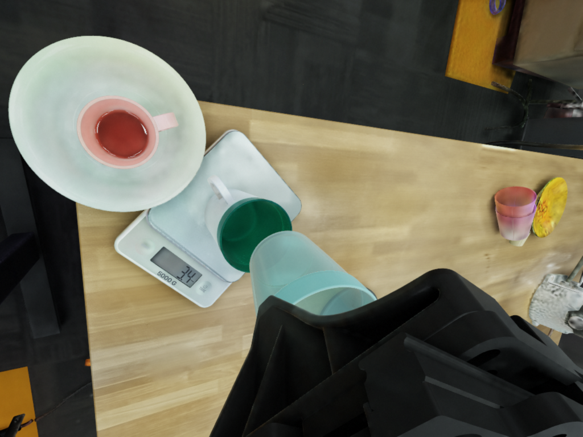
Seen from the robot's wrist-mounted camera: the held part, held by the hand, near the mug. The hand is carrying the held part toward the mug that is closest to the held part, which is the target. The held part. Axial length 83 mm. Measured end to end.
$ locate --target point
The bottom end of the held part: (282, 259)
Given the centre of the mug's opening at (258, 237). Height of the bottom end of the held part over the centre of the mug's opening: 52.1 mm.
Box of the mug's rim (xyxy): [221, 200, 290, 271]
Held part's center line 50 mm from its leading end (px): (304, 300)
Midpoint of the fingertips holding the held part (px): (270, 302)
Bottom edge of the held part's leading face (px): (280, 286)
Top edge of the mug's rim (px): (257, 201)
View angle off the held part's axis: 38°
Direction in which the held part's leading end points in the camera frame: [-0.32, -0.43, 0.85]
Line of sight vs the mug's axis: 27°
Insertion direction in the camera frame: [-0.46, -0.23, 0.86]
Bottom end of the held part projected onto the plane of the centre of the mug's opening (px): (259, 240)
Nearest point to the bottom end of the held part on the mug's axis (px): (281, 255)
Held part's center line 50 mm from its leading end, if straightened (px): (314, 286)
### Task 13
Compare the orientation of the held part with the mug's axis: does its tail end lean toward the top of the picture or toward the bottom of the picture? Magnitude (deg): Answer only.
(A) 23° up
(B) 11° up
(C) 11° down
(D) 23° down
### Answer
C
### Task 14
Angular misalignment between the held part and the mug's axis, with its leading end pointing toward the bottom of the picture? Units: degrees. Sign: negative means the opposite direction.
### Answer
-11
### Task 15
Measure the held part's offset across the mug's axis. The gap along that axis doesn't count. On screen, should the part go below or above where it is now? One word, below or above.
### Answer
above
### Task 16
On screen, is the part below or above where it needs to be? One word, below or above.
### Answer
below
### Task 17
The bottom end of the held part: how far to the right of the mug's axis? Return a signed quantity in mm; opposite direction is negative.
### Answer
0.9
